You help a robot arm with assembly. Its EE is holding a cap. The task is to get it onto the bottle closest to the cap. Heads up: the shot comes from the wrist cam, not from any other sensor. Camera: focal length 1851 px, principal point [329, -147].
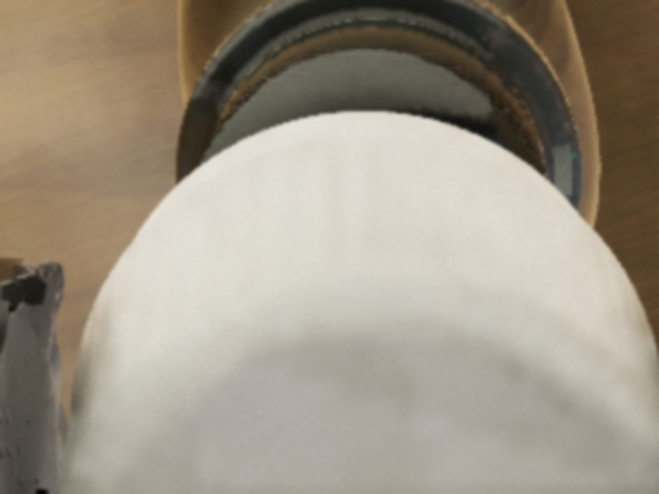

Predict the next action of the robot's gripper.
Tilt the cap's rear end 5 degrees to the left and 4 degrees toward the viewer, pivoting on its leading end. Move the cap 0.6 mm to the left. Then slide it straight on.
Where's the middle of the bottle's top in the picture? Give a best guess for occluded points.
[367, 247]
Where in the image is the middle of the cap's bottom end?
[363, 353]
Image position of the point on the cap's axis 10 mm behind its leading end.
[370, 447]
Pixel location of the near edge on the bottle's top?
[390, 64]
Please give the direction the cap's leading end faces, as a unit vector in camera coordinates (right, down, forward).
[-0.01, -0.21, 0.98]
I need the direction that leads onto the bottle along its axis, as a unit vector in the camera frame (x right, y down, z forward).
[0.07, -0.13, 0.99]
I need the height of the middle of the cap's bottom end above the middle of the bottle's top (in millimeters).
15.6 mm
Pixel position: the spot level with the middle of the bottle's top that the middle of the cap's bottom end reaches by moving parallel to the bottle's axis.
[375, 255]
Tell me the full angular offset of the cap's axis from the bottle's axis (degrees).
6 degrees
